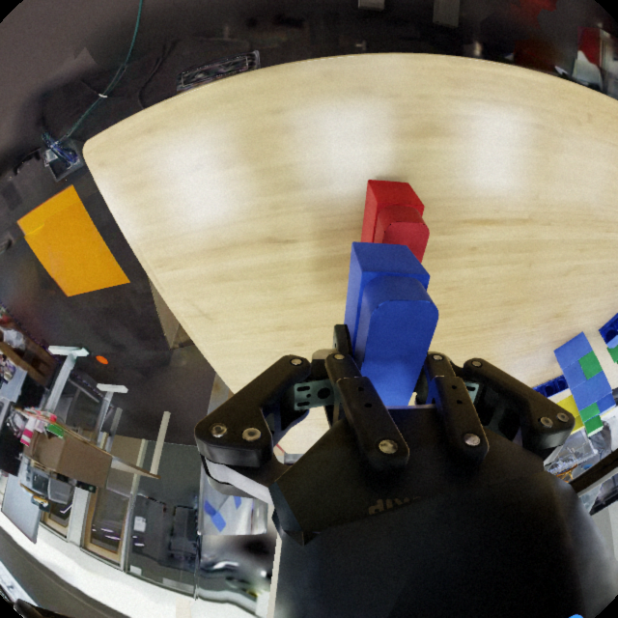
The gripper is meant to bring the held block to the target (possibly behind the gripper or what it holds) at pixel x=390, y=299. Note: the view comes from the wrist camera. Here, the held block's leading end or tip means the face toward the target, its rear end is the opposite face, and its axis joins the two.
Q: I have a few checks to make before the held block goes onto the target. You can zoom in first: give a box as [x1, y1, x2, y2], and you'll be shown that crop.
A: [160, 190, 510, 540]
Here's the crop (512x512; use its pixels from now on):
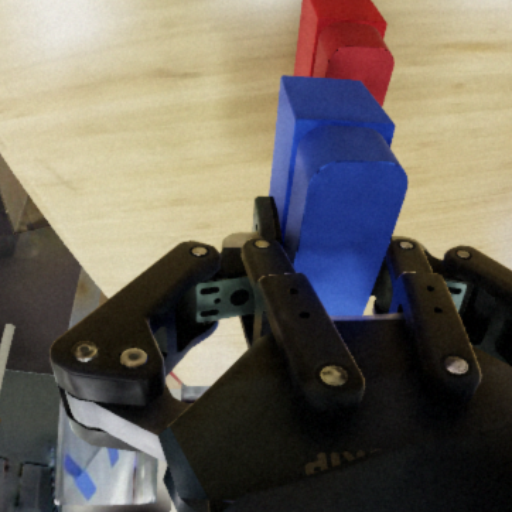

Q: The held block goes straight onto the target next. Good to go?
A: Not yet. Swing the held block's rear end 4° left and 14° away from the camera, pivoting on its leading end. Shift the held block 2.12 cm right and 0.19 cm toward the camera. Then guide it straight on.
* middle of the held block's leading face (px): [301, 214]
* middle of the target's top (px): [337, 160]
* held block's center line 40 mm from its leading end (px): [315, 280]
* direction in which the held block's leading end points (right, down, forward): [0.02, -0.53, 0.85]
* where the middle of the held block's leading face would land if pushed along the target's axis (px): [295, 171]
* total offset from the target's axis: 2.13 cm
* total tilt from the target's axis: 15°
